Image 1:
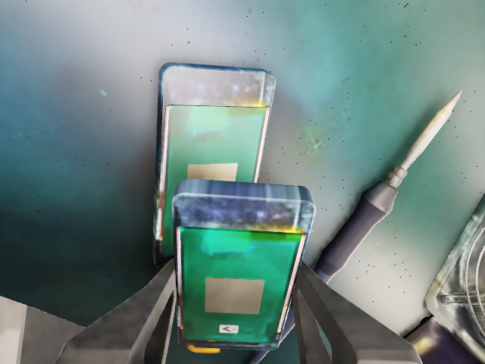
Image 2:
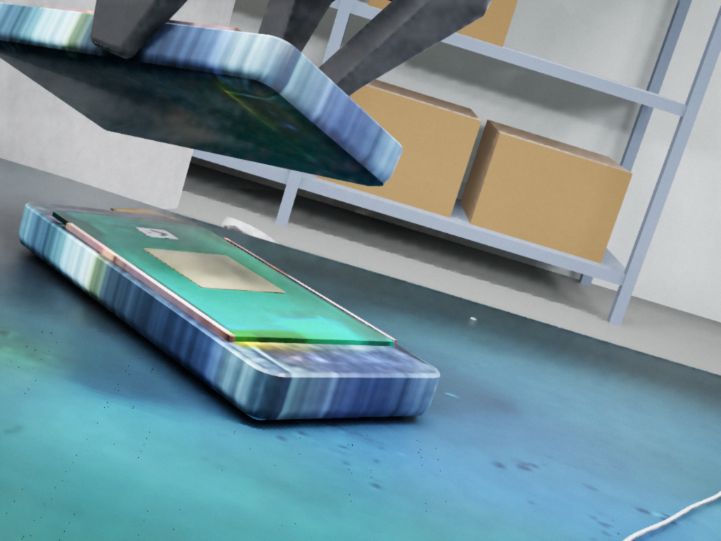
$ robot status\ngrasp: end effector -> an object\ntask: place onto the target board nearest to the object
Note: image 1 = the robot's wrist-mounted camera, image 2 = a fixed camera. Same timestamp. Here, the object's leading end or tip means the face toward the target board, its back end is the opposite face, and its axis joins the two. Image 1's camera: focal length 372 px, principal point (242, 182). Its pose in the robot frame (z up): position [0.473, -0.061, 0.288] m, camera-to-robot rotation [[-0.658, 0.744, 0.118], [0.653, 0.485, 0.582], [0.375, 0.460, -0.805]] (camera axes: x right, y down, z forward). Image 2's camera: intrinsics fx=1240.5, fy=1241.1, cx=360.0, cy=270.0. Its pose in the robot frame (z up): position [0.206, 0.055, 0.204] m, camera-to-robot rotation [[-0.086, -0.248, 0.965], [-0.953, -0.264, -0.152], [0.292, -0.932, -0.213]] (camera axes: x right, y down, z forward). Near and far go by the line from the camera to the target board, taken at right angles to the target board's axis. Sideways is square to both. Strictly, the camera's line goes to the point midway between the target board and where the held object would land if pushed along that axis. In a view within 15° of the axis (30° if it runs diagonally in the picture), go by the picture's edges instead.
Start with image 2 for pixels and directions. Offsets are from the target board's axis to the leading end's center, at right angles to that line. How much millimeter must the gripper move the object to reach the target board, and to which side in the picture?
21.5 mm to the right

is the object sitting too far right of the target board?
no

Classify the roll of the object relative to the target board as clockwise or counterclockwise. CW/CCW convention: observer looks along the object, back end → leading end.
counterclockwise

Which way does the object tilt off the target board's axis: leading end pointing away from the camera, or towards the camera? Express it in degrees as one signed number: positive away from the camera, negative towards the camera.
-22

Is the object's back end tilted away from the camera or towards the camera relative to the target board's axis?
away

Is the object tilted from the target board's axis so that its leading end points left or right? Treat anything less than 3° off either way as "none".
left

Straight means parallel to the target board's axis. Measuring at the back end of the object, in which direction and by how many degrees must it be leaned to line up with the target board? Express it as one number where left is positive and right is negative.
+9°

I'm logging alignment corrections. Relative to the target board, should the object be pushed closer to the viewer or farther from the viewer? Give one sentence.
It should be pushed closer to the viewer.

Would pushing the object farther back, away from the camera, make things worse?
Yes
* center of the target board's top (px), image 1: (212, 185)
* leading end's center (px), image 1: (235, 267)
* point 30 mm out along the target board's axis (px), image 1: (232, 215)
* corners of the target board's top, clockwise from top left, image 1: (165, 104), (270, 106), (247, 244), (159, 256)
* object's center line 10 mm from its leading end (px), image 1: (235, 284)
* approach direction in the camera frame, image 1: [-0.38, -0.46, 0.80]
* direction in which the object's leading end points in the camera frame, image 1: [0.00, -0.62, 0.79]
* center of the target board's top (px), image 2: (215, 271)
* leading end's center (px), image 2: (170, 114)
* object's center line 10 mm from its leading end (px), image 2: (186, 80)
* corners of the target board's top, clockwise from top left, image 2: (42, 207), (204, 224), (400, 341), (230, 336)
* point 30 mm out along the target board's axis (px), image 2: (248, 157)
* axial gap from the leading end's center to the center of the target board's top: 31.8 mm
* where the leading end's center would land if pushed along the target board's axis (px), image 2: (138, 230)
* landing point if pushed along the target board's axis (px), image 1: (215, 231)

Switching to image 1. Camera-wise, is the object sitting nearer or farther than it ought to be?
farther
